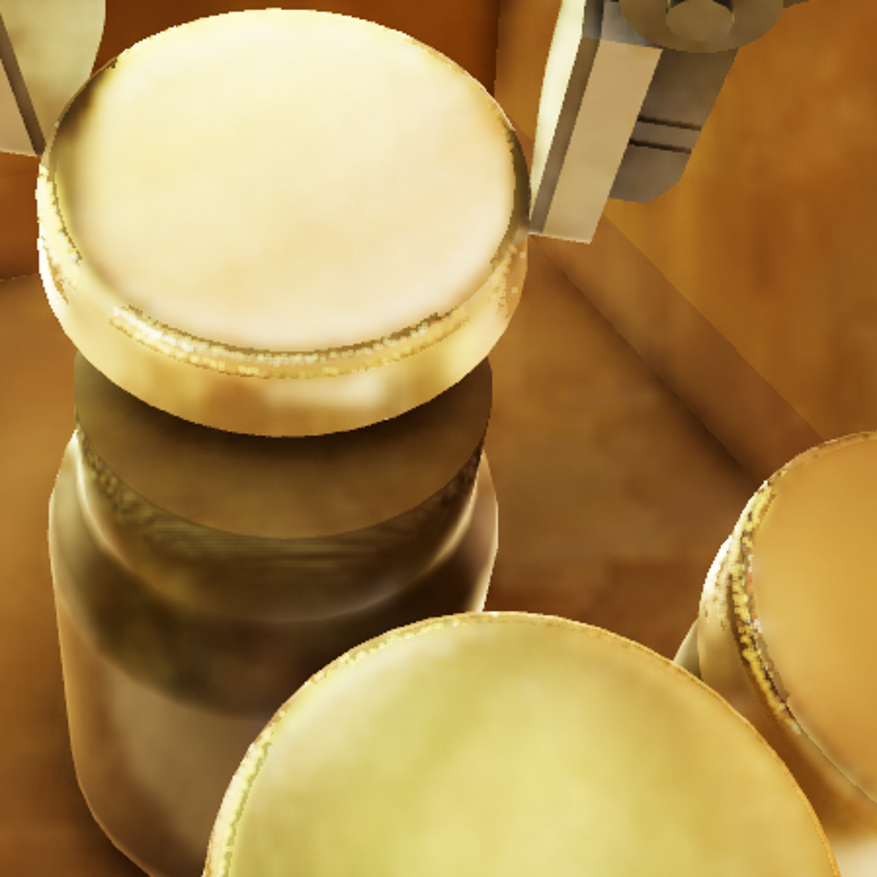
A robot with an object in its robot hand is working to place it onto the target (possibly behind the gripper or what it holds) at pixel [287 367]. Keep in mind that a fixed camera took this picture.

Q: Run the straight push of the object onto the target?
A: No. Swing the object's rear end 9.0 degrees away from the camera, pivoting on its lower end. Shift the object 1 mm right and 12 mm towards the camera. Then slide it straight on.
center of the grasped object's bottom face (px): [287, 233]
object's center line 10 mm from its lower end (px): [289, 169]
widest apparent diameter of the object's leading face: 485 px
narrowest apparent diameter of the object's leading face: 372 px
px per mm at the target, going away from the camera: 7.0
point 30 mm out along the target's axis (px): [301, 136]
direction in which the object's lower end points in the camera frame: [-0.09, 0.64, 0.76]
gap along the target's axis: 8 mm
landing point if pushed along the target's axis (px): [284, 289]
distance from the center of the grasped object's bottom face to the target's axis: 12 mm
